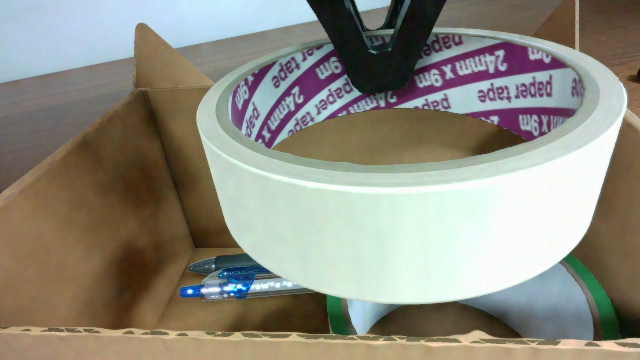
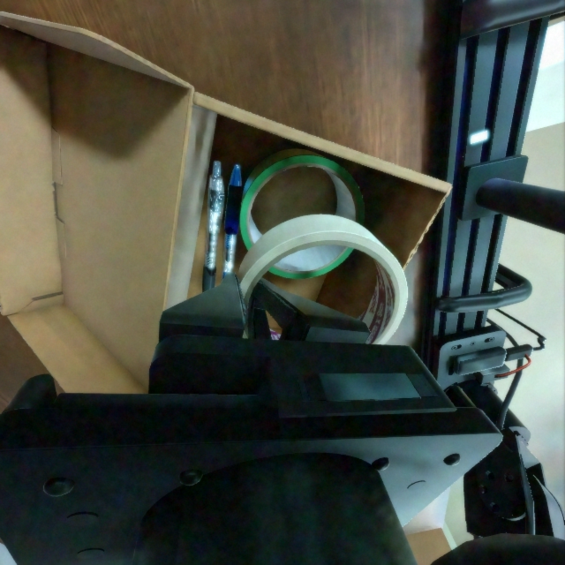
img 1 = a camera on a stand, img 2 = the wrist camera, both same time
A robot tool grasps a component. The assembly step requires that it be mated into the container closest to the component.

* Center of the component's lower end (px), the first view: [393, 169]
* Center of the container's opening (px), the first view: [326, 156]
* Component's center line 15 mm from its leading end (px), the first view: [393, 116]
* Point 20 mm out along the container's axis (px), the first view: [320, 94]
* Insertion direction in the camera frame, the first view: [0.09, 0.83, 0.55]
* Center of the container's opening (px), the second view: [277, 306]
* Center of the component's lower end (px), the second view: [312, 289]
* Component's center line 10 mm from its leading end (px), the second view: [316, 298]
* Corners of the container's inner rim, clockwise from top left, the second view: [192, 103], [444, 191], [321, 410], [154, 391]
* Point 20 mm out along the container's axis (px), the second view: [280, 326]
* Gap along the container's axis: 4.7 mm
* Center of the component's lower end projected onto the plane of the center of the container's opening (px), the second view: [311, 285]
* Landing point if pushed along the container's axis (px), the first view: [393, 184]
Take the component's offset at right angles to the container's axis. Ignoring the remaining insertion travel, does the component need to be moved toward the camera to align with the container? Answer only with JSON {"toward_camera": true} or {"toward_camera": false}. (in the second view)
{"toward_camera": false}
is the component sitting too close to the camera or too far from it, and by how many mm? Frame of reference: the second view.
too close to the camera, 9.1 mm
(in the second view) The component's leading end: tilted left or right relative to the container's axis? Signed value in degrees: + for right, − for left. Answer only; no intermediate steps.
+0.8
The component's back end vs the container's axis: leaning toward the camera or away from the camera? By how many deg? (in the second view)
0.5° away
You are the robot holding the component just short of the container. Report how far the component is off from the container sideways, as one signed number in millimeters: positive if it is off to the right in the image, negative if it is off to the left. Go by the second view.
+23.3 mm
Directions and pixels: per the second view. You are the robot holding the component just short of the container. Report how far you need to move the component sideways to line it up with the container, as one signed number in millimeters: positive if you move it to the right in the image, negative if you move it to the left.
-23.3 mm
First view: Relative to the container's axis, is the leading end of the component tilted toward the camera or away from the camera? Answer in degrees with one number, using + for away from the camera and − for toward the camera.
-0.4
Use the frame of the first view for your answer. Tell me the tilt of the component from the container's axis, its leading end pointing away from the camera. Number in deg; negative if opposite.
-0.4
